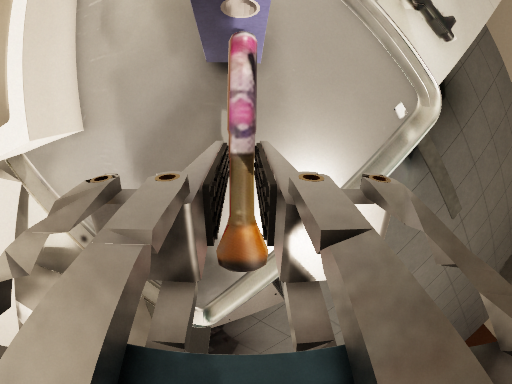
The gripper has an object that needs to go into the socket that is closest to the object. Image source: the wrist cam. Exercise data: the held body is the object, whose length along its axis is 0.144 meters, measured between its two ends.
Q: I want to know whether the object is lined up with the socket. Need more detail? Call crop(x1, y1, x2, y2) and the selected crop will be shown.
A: crop(180, 0, 330, 150)
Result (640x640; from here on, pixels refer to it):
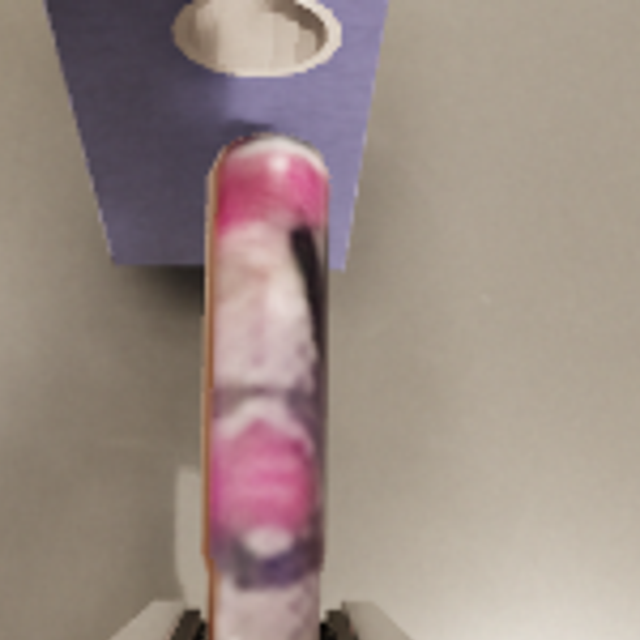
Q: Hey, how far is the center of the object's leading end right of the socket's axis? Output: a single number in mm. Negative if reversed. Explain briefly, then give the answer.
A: Leading end at (270, 150), socket at (256, 33)
Gap along the axis ≈ 11.4 mm
Pushed straight in, it lands at (274, 91)
Its miss has a component of 21.9 px right
Scale that way ≈ 7.36 px/mm
Offset = 21.9 / 7.36 = 3.0 mm
Answer: 3.0
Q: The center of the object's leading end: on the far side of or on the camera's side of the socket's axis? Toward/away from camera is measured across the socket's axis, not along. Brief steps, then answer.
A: Leading end at (270, 150), socket at (256, 33)
Gap along the axis ≈ 11.4 mm
Pushed straight in, it lands at (274, 91)
Its miss has a component of 56.8 px away from the camera
Scale that way ≈ 4.47 px/mm
Offset = 56.8 / 4.47 = 12.7 mm
Answer: far side
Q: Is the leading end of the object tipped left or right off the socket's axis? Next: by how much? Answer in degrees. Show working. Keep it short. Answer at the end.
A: Leading end at (270, 150)
50 mm back along its center line: (264, 495)
If it were straight, that would be at (251, 479)
The difference has a component of 14.5 px right
At about 7.95 px/mm, that's 14.5 / 7.95 = 1.8 mm
Its rear end leans asin(1.8 / 50) = 2° that way, so its leading end points left
Answer: left, 2°
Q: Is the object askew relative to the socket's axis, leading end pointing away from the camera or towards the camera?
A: towards
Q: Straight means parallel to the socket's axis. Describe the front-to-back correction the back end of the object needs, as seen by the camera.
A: Leaning toward the camera
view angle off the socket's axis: 47°
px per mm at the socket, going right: 7.7
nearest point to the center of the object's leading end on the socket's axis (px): (251, 94)
